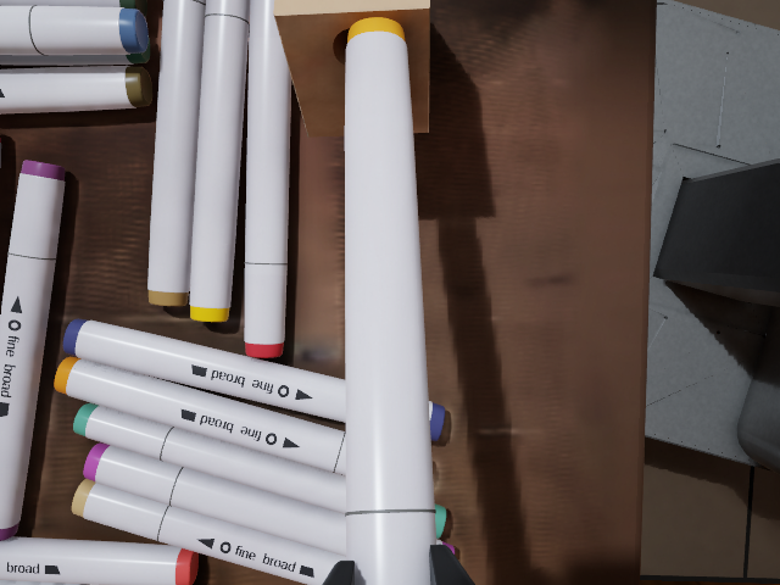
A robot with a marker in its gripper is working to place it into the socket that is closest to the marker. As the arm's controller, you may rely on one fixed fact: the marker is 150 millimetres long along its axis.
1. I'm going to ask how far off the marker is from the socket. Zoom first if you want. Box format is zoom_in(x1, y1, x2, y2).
zoom_in(270, 0, 520, 250)
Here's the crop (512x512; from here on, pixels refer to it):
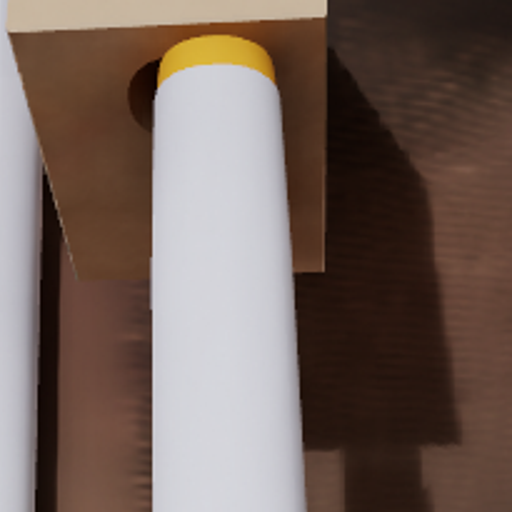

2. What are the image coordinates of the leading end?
[216, 71]

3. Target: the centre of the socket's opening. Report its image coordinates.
[194, 100]

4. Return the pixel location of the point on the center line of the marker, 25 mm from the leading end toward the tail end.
[220, 235]

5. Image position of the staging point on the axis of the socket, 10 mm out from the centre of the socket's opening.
[193, 161]

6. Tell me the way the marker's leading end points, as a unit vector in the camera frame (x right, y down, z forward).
[-0.03, -0.92, 0.39]

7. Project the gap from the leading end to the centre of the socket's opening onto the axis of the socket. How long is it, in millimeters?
0.7 mm

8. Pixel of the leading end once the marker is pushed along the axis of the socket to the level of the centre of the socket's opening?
[216, 67]

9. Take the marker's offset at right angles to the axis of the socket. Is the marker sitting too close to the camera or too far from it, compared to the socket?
Too close

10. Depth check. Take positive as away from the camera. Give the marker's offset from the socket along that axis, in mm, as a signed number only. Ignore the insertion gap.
-5.4

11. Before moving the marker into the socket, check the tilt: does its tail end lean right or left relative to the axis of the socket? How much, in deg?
1° right
